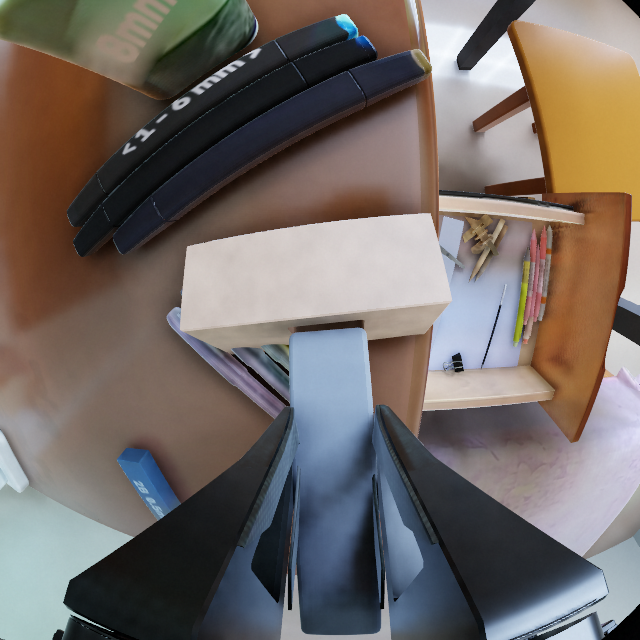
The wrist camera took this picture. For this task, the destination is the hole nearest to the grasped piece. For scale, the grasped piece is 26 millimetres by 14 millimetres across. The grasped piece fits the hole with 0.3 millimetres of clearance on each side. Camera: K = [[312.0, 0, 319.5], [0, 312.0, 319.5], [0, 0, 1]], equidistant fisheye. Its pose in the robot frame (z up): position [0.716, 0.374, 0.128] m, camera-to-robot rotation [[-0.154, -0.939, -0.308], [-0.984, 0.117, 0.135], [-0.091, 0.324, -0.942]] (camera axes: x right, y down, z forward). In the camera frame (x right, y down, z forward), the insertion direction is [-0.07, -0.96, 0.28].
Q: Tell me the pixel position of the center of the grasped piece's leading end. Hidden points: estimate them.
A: (328, 335)

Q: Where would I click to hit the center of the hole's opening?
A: (327, 328)

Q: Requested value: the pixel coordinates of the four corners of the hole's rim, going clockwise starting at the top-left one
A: (286, 327), (364, 319), (363, 329), (294, 337)

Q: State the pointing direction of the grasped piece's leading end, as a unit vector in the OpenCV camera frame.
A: [-0.04, -0.92, 0.38]

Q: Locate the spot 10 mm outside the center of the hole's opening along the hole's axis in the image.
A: (329, 356)

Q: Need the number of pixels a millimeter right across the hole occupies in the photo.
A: 2.8

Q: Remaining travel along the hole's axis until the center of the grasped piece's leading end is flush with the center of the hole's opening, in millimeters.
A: 3.1 mm

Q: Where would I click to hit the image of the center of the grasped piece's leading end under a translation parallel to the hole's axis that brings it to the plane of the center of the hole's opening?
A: (327, 327)

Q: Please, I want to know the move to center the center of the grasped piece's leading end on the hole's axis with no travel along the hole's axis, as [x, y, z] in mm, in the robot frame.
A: [-1.3, 0.5, -1.8]

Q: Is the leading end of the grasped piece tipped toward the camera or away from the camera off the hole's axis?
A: Away

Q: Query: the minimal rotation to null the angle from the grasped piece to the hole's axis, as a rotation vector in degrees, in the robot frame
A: [1, -6, 1]

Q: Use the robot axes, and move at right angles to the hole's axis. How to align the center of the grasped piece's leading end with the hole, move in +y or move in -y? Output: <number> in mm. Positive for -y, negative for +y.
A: -0.5

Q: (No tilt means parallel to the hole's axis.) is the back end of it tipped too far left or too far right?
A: left

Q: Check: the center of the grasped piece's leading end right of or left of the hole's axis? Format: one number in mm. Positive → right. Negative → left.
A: 0.2

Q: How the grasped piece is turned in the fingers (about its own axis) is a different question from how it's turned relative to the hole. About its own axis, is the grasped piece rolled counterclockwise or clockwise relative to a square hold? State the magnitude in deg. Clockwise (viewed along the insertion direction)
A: Counterclockwise, 5°

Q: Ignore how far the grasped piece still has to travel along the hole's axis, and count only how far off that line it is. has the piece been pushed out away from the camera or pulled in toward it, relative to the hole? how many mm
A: pulled in toward the camera, 2.3 mm

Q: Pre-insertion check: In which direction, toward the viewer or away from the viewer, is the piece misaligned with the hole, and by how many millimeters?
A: Toward the viewer, 2.3 mm

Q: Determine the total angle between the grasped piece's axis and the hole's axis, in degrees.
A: 6°
